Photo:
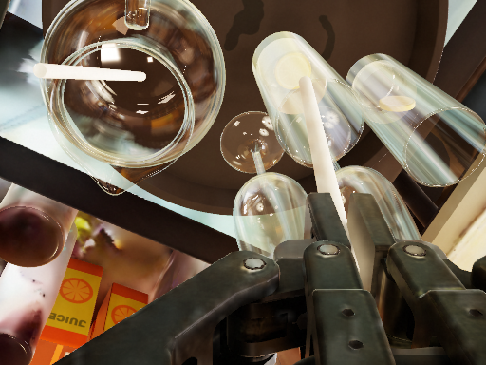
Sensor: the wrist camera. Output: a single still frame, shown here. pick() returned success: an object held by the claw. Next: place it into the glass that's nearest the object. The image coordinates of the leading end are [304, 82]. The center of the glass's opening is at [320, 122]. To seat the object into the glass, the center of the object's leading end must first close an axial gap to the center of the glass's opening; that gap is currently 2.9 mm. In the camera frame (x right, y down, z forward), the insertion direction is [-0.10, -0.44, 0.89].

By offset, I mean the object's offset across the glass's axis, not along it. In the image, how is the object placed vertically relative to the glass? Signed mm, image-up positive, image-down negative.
+28 mm
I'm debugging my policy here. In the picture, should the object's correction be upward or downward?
Downward
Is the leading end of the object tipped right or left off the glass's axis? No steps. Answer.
right
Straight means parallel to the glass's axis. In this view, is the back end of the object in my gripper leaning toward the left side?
Yes
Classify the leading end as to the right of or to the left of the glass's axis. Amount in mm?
left, 12 mm
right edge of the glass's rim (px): [361, 121]
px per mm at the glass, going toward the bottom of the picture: 1.4
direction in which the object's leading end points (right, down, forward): [0.05, -0.44, 0.90]
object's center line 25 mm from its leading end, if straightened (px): [313, 94]
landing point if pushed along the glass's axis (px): [304, 81]
